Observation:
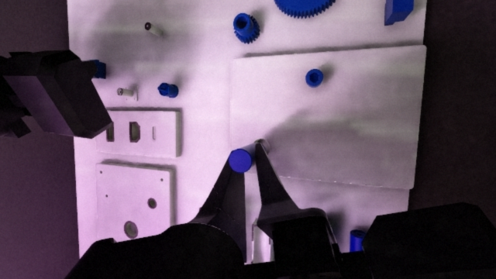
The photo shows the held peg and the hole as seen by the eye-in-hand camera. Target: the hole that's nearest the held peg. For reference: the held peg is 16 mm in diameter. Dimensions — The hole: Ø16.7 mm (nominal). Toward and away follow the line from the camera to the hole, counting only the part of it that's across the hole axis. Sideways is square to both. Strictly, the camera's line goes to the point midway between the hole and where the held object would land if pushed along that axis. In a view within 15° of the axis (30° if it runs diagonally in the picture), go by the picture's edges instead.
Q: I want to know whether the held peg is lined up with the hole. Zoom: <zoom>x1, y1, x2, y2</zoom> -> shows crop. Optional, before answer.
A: <zoom>190, 100, 290, 200</zoom>
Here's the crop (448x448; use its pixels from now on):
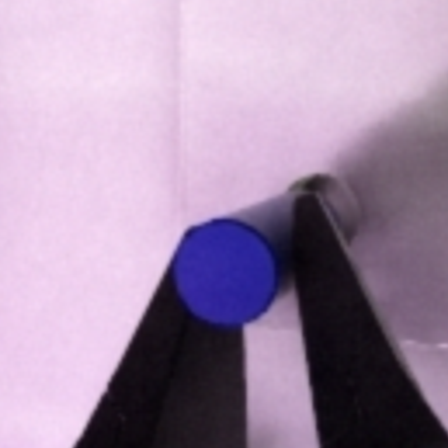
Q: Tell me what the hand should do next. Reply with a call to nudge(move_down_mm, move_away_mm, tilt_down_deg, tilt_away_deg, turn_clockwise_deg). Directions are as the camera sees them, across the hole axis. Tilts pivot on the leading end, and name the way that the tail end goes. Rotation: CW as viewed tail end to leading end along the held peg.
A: nudge(-1.1, -2.0, -1, 2, 0)
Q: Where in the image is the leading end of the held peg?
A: (301, 230)
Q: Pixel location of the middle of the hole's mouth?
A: (318, 215)
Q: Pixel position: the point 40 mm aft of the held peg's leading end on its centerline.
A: (242, 263)
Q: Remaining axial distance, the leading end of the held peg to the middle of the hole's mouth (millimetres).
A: Can't tell exactly from this far: about 0 to 19 mm. A closer look would settle it.
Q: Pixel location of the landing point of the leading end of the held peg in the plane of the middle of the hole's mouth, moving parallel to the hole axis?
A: (312, 224)
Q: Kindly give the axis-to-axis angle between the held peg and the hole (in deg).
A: 2.2 degrees
